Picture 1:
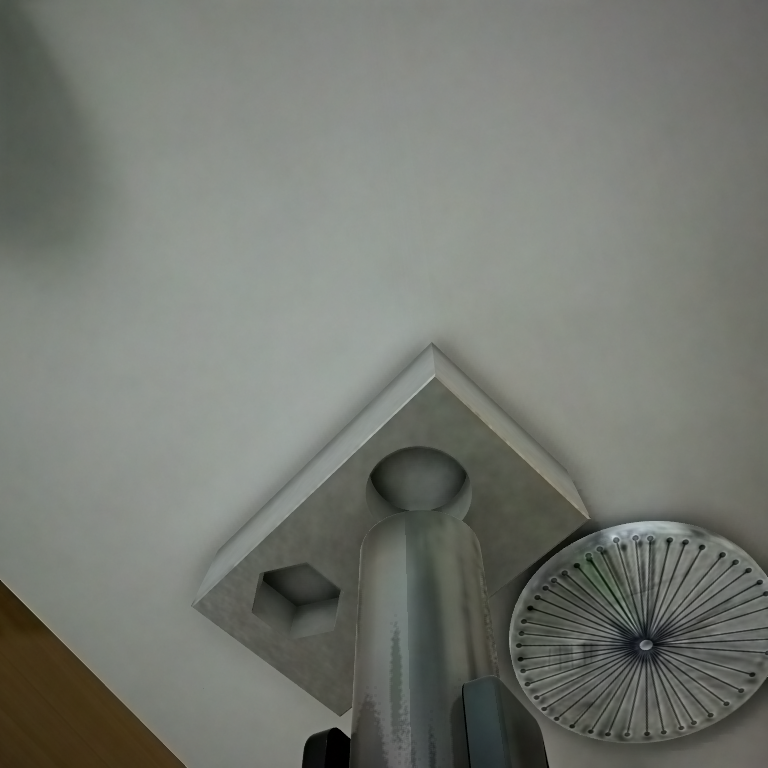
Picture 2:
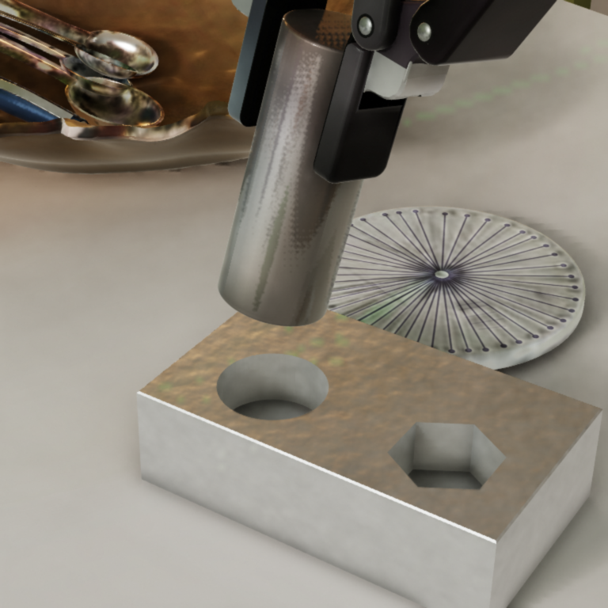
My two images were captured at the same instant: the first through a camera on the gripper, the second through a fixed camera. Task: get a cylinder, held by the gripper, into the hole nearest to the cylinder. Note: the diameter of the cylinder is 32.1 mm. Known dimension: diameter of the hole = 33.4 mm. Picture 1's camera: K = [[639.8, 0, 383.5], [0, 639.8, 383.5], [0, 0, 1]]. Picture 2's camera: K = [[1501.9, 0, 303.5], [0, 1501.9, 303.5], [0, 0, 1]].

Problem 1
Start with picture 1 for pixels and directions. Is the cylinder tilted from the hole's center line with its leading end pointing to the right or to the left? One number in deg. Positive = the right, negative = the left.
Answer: -1.2
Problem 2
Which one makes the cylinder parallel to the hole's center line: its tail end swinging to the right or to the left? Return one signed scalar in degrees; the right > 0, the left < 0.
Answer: -1.2
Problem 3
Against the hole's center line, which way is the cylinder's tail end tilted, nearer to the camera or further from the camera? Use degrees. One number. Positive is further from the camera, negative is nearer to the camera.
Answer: 13.5
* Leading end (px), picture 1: [420, 551]
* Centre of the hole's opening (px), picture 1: [418, 494]
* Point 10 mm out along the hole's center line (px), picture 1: [418, 511]
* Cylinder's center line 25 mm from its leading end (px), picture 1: [424, 633]
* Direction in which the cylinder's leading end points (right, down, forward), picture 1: [0.01, -0.55, 0.84]
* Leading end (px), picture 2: [271, 297]
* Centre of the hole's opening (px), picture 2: [272, 385]
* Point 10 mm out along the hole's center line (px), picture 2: [272, 358]
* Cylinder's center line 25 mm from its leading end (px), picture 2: [292, 221]
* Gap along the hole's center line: 31.3 mm
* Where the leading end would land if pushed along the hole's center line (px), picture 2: [271, 385]
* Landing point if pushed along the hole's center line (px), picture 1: [418, 493]
